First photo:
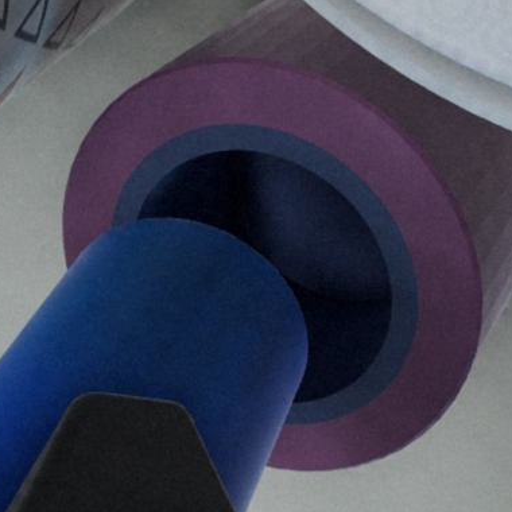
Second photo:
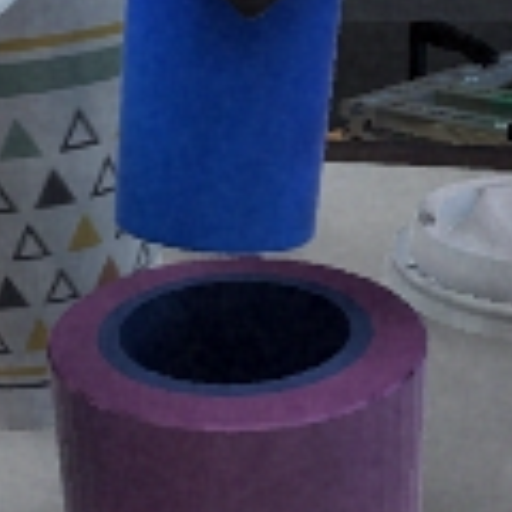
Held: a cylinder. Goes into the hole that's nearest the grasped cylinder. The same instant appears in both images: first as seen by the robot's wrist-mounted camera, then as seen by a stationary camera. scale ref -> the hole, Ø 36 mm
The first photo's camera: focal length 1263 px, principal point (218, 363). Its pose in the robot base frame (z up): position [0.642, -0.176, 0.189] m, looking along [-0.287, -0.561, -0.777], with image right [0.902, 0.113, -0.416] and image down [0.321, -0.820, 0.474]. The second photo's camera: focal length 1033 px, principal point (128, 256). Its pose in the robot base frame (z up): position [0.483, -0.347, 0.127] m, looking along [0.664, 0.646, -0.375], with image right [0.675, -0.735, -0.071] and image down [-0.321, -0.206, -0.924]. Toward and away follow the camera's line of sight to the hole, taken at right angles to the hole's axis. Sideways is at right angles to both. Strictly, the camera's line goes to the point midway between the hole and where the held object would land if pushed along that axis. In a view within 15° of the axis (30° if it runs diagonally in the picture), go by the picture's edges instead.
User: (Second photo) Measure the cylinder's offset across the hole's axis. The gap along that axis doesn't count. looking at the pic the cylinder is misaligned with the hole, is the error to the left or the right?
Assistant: to the left
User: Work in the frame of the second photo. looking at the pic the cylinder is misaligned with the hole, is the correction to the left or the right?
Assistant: to the right
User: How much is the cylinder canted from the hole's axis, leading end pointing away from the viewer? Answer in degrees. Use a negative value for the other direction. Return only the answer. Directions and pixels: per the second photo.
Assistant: -6
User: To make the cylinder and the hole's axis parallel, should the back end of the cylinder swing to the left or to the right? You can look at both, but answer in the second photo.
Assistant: Left
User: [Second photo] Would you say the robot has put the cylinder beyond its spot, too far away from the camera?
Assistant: No
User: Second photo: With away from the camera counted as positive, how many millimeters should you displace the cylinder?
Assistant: 0.8 mm
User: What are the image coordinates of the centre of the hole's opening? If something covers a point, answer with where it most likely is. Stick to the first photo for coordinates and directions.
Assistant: (256, 282)
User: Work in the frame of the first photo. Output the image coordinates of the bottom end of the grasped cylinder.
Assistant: (184, 328)
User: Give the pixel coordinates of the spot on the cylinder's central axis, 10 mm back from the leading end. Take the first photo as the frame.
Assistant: (158, 376)
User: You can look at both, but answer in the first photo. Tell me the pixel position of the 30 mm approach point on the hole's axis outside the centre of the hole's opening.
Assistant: (149, 398)
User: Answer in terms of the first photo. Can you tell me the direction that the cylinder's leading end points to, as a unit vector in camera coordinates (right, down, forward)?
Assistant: [0.27, -0.55, 0.79]
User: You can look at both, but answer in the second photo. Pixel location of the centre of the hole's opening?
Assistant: (233, 327)
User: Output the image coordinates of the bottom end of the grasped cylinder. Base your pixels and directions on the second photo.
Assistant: (213, 226)
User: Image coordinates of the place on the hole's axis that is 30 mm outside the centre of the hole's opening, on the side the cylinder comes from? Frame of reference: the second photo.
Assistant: (226, 140)
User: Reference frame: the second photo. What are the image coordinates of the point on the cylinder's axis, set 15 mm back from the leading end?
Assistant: (222, 126)
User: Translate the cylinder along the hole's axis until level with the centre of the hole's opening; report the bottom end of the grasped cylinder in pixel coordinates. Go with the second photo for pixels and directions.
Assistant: (217, 330)
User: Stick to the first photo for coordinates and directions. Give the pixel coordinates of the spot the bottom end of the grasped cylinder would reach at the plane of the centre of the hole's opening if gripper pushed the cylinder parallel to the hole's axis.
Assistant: (243, 268)
